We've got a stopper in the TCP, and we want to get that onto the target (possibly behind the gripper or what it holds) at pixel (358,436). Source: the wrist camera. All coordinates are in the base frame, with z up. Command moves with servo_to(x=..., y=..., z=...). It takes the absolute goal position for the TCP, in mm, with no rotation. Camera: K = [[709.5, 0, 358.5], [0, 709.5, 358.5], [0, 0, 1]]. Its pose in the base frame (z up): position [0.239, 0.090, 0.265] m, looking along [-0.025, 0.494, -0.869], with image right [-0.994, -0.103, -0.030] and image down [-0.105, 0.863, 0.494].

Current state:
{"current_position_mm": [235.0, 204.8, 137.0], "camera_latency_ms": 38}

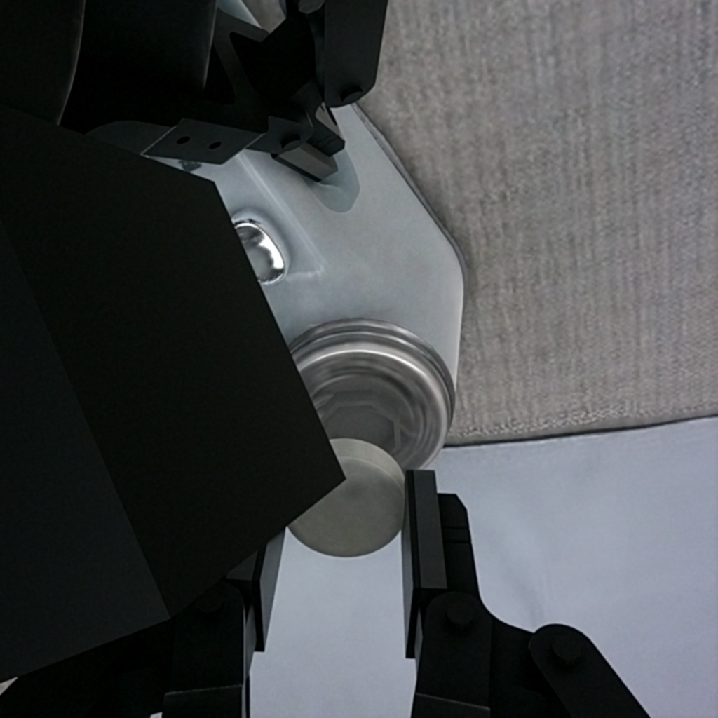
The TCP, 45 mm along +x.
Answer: servo_to(x=280.0, y=204.8, z=137.0)
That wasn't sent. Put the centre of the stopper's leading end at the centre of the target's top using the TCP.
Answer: servo_to(x=232.5, y=204.6, z=114.5)
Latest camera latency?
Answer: 38 ms
